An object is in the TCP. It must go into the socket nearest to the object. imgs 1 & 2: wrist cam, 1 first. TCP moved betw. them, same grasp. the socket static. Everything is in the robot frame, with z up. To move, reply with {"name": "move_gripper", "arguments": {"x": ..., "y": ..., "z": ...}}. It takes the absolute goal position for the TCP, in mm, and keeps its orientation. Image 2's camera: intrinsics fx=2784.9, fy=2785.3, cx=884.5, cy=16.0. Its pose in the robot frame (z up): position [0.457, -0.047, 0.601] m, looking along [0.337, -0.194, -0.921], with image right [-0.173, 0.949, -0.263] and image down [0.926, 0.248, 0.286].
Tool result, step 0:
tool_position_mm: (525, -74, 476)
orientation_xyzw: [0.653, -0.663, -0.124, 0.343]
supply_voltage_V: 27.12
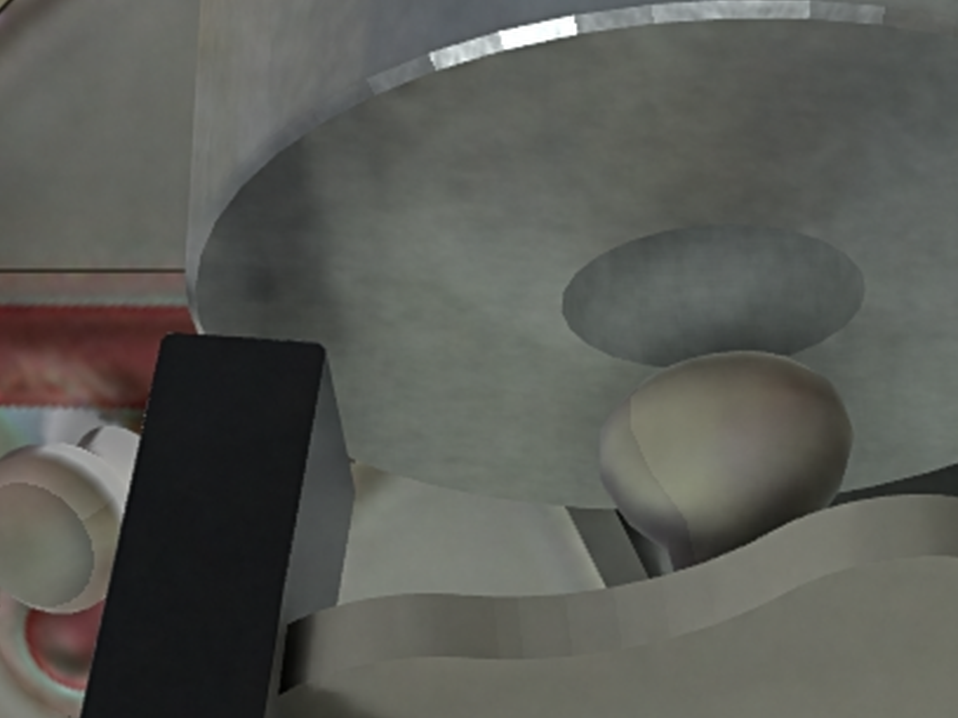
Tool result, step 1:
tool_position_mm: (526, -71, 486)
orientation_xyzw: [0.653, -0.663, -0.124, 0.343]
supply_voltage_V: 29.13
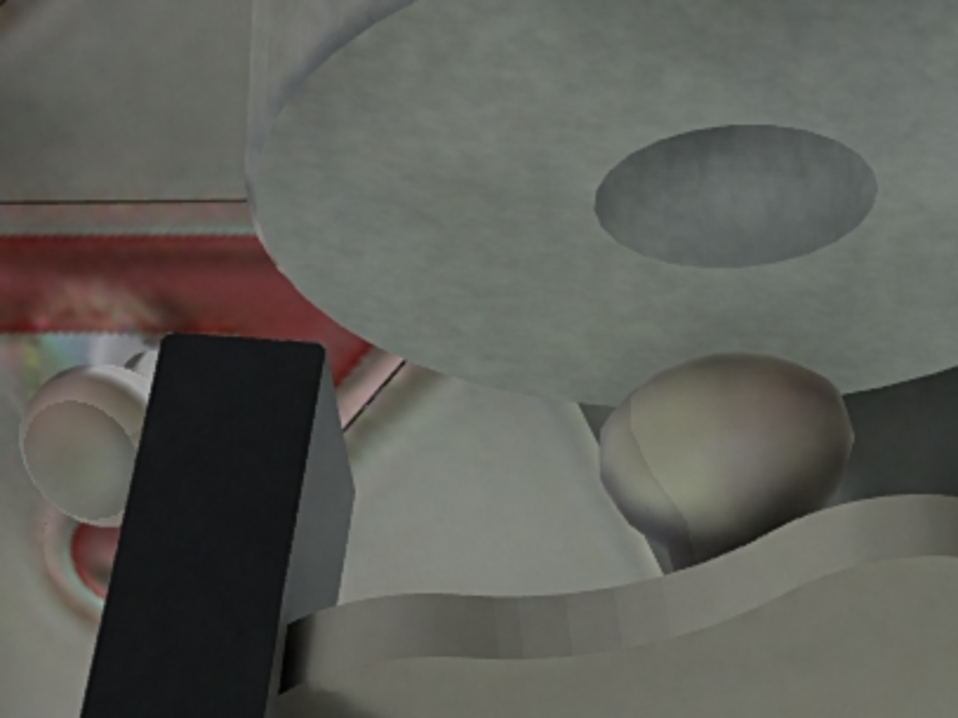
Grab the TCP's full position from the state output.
(526, -71, 486)
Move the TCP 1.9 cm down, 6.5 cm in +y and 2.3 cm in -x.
{"name": "move_gripper", "arguments": {"x": 503, "y": -6, "z": 467}}
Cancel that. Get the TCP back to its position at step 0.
{"name": "move_gripper", "arguments": {"x": 525, "y": -74, "z": 476}}
